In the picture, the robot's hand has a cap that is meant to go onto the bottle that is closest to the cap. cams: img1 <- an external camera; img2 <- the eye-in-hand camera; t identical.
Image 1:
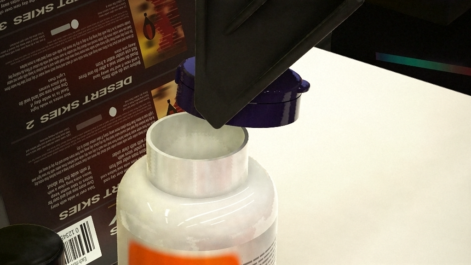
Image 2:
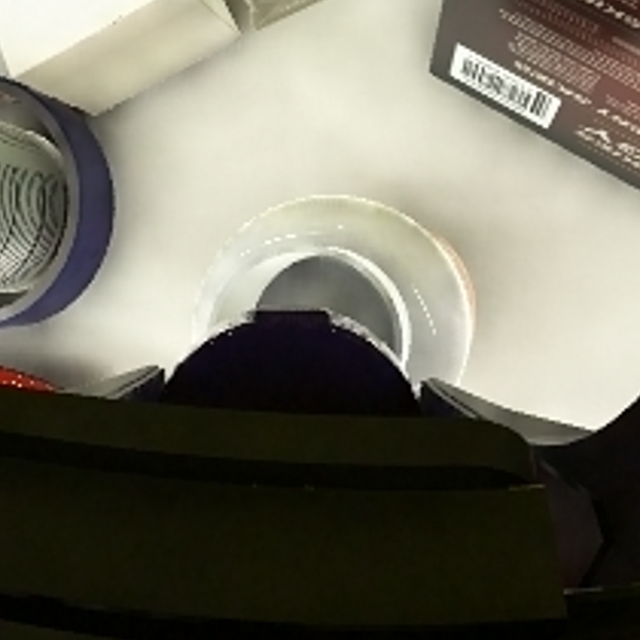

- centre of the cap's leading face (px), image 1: (237, 107)
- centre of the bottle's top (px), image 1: (197, 135)
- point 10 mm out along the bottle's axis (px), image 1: (197, 112)
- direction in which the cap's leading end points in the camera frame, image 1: [-0.13, 0.94, 0.32]
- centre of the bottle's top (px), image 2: (302, 341)
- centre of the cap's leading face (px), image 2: (288, 428)
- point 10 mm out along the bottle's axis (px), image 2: (291, 346)
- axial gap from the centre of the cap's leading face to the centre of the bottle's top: 13.8 mm
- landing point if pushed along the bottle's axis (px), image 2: (304, 416)
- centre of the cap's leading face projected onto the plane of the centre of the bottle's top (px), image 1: (236, 139)
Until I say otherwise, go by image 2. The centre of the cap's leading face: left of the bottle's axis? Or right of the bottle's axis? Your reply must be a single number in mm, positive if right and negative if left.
0.2
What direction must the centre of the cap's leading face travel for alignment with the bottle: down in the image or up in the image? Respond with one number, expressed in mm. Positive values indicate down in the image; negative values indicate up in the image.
-15.3
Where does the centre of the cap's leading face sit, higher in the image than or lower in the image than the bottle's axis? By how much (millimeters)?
15.3 mm lower
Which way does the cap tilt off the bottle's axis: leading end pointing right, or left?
left
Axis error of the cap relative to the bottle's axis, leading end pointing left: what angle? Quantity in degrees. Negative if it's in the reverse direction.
12
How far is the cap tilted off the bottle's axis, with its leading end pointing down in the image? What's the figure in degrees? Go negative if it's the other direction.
-5
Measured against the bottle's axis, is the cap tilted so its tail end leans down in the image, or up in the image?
down
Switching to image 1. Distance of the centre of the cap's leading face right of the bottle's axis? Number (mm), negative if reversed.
15.1
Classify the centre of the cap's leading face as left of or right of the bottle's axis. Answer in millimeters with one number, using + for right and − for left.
15.1
